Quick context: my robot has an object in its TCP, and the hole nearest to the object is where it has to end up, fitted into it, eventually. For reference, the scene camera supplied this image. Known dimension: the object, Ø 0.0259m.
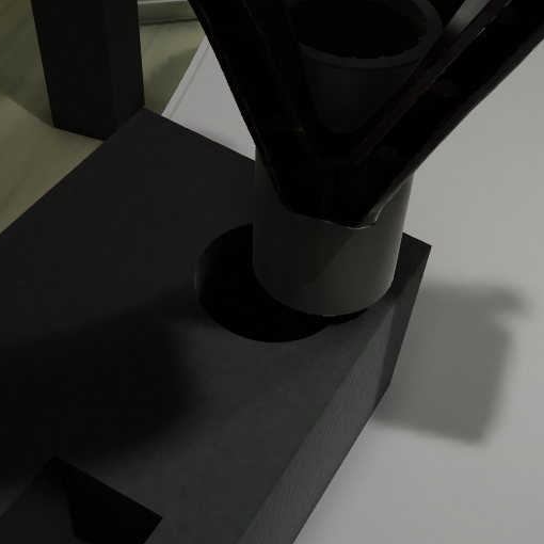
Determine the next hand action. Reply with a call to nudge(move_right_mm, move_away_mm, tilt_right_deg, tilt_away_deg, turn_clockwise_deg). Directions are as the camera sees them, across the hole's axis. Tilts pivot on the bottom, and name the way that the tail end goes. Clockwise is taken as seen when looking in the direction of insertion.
nudge(-8.9, -2.4, 2, -4, 0)
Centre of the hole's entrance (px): (272, 279)
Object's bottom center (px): (324, 263)
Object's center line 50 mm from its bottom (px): (352, 16)
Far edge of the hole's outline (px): (281, 222)
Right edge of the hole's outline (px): (349, 289)
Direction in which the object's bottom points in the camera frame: [-0.12, 0.66, 0.74]
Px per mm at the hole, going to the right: 5.5
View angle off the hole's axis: 39°
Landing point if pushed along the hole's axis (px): (322, 275)
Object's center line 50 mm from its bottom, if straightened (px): (361, 32)
